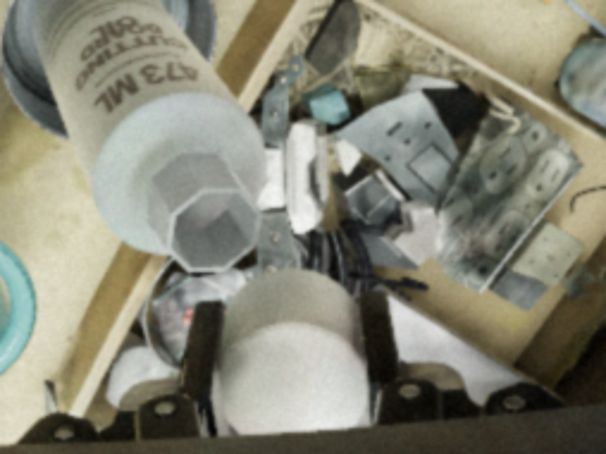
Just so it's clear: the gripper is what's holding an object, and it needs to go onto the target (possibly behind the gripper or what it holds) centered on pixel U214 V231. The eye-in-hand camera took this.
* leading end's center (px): (292, 330)
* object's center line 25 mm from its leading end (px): (292, 390)
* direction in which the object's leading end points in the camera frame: [-0.09, -0.39, 0.91]
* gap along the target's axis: 38.9 mm
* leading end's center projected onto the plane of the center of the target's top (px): (236, 242)
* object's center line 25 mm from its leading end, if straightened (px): (337, 400)
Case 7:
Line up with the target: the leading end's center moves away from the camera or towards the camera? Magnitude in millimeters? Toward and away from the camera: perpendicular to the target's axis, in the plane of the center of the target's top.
towards, 7.0 mm
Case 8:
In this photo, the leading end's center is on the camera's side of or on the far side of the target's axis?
far side
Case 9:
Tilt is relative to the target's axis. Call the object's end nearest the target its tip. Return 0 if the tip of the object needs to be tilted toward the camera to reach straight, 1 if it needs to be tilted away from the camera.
0
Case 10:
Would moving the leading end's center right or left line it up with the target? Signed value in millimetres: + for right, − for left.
-3.6
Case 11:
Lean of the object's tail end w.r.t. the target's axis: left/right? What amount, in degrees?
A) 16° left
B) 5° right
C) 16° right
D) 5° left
A
